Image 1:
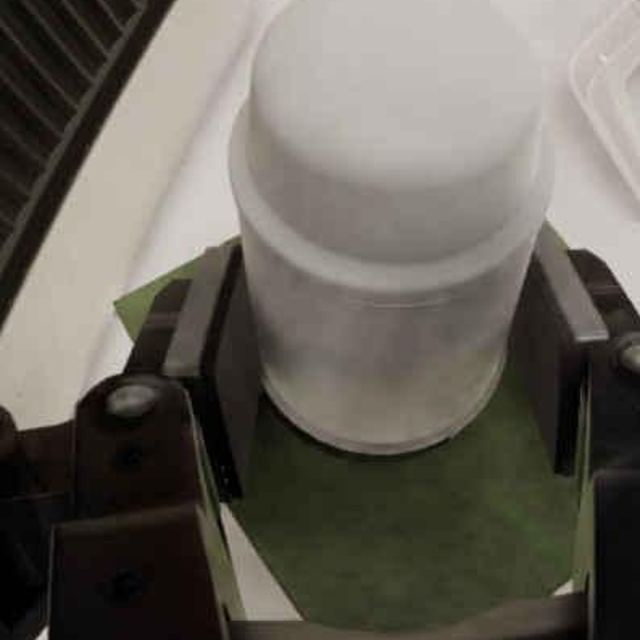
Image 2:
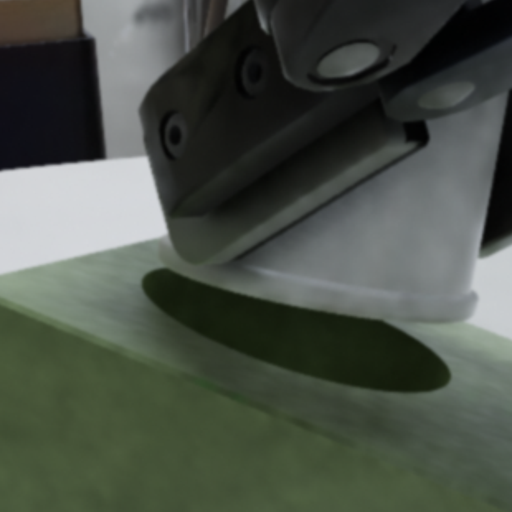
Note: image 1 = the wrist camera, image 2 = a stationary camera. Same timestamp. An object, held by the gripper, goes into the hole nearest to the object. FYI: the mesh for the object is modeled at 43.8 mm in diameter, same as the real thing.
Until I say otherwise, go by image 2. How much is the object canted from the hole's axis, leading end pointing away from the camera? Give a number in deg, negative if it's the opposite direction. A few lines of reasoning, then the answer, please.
Leading end at [314, 290]
10 mm back along its center line: [329, 216]
If it were straight, that would be at [337, 219]
The difference has a component of 1.0 px away from the camera
At about 1.23 px/mm, that's 1.0 / 1.23 = 0.8 mm
Its tail end leans asin(0.8 / 10) = 5° that way, so its leading end points towards the camera
Answer: -5
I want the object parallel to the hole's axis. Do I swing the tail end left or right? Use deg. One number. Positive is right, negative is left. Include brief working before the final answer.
Leading end at [314, 290]
10 mm back along its center line: [329, 216]
If it were straight, that would be at [337, 219]
The difference has a component of 8.1 px left
At about 7.48 px/mm, that's 8.1 / 7.48 = 1.1 mm
Its tail end leans asin(1.1 / 10) = 6° that way, so its leading end points right
Answer: 6
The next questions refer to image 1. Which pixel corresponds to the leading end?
[379, 335]
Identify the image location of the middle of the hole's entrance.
[374, 340]
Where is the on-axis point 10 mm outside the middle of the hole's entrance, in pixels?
[377, 325]
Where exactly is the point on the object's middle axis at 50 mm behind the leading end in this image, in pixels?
[396, 166]
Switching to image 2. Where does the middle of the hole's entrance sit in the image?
[298, 325]
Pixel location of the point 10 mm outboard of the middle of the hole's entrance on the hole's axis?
[320, 256]
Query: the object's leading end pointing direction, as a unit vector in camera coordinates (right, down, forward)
[-0.19, 0.92, 0.33]
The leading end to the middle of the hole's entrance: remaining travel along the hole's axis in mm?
5.3 mm
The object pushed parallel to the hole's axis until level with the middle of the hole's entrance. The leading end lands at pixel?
[302, 326]
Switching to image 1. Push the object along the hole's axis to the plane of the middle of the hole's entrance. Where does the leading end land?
[377, 342]
